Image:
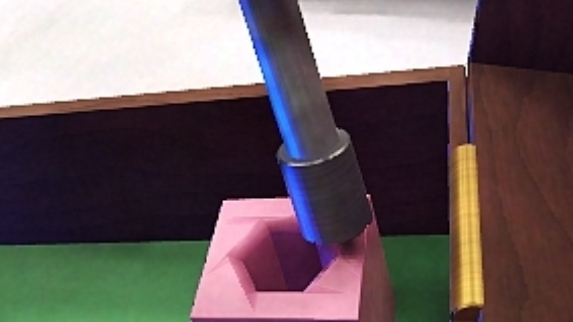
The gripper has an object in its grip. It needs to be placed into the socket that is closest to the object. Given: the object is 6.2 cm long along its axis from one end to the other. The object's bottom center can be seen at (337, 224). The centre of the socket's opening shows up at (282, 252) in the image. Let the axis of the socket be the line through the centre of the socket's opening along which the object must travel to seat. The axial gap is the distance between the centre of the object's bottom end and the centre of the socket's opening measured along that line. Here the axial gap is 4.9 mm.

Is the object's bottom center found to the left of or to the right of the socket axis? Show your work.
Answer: Bottom at (337, 224), socket at (282, 252)
Gap along the axis ≈ 4.9 mm
Pushed straight in, it lands at (343, 247)
Its miss has a component of 59.8 px right
Scale that way ≈ 6.32 px/mm
Offset = 59.8 / 6.32 = 9.5 mm
=> Right
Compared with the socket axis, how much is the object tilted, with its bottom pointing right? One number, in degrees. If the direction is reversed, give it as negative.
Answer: 1
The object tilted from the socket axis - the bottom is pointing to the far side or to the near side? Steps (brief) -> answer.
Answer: If it were straight, the object would be seen about 47° from end-on
It's seen about 59° from end-on
Its back end leans 59 - 47 = 12° to the far side, so its bottom points to the near side
=> Near side
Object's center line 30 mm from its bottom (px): (282, 48)
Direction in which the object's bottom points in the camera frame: [0.31, 0.92, 0.25]
